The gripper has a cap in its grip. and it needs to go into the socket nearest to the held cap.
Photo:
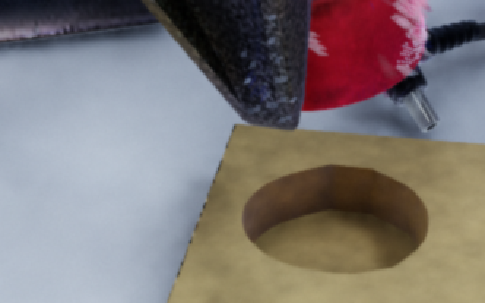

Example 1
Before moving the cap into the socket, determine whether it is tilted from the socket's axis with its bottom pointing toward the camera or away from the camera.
Away

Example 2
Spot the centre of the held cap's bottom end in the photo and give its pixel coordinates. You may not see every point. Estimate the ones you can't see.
(341, 62)

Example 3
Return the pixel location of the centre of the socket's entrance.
(338, 216)

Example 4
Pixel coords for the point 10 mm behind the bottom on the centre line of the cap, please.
(328, 8)

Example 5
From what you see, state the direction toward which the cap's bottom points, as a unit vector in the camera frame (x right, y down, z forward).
[0.16, 0.71, 0.69]

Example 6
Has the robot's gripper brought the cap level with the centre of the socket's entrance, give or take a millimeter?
No

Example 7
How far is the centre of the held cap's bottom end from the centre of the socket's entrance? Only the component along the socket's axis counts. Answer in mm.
32 mm

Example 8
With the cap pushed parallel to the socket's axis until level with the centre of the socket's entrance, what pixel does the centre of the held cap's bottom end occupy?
(338, 214)

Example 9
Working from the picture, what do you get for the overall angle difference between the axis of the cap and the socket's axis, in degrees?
14 deg
